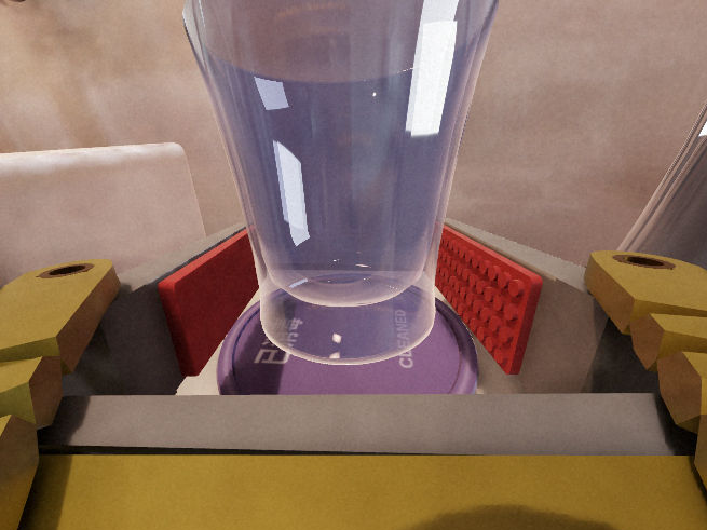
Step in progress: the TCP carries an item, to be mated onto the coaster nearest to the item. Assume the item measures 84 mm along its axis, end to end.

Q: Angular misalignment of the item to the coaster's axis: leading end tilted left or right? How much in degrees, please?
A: 1° left
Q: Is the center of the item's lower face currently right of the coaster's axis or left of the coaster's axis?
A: Right
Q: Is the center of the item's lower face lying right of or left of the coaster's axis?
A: Right
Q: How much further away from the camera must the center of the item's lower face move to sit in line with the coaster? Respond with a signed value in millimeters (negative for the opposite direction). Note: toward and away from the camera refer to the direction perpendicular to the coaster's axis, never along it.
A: -6.0
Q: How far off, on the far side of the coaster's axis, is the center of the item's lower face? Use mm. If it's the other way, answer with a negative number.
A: 6.0
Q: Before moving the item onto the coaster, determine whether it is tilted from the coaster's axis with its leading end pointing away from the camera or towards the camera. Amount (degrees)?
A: 6° towards
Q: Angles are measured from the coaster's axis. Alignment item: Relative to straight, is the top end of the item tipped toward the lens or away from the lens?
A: The top end is tipped 6° away from the lens.
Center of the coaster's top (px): (344, 330)
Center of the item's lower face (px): (346, 311)
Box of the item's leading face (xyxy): [263, 279, 432, 368]
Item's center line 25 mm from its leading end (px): (344, 248)
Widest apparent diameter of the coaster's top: 265 px
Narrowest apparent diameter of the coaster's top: 192 px
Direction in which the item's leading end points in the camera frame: [0.04, 0.93, 0.35]
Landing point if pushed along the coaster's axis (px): (346, 320)
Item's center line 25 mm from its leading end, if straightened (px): (343, 251)
